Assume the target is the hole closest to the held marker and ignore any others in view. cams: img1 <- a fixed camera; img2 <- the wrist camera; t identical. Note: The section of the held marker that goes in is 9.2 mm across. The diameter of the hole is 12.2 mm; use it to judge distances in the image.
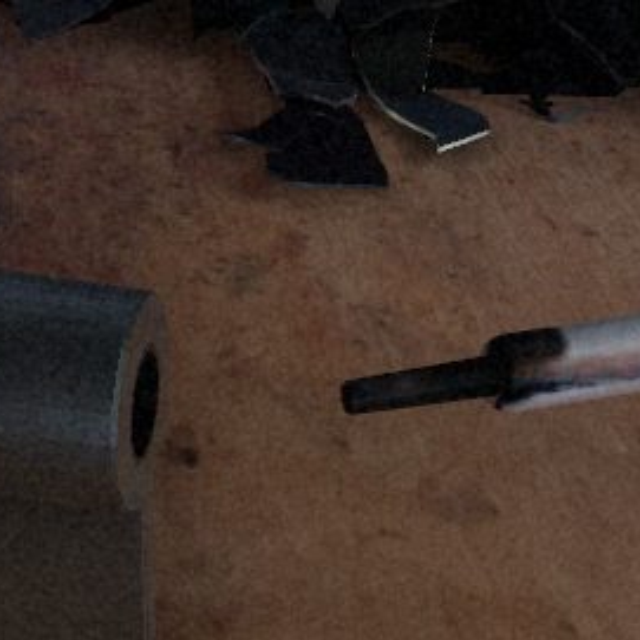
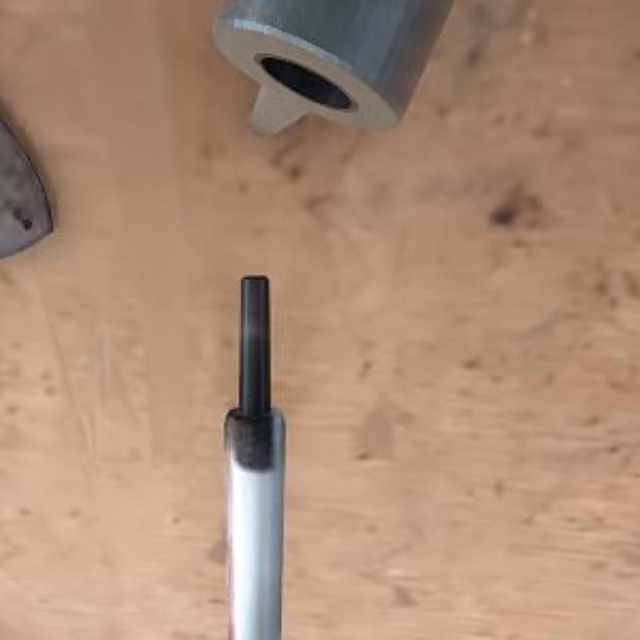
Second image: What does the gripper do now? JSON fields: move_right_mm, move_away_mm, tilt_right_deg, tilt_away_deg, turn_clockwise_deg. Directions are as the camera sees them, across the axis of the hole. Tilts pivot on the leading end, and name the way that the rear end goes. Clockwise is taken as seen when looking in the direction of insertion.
{"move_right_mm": -2.6, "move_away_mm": 2.9, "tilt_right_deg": -23, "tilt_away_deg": 3, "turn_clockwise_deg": 0}
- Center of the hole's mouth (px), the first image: (145,404)
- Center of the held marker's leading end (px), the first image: (343,398)
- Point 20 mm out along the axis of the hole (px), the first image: (318,429)
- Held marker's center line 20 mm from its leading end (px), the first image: (504,373)
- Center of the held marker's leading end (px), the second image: (255,275)
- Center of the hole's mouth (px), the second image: (306,84)
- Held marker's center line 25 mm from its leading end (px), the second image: (255,453)
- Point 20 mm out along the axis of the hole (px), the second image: (244,250)
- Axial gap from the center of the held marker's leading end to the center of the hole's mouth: 22.3 mm
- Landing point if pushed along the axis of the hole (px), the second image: (328,88)
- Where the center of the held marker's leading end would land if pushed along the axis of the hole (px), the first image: (149,370)

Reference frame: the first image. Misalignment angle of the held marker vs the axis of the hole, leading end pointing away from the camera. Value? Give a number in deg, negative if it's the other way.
-16

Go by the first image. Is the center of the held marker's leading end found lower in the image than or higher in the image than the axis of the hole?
Higher

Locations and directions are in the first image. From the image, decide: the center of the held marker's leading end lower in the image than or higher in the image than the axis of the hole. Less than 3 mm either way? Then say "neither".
Higher
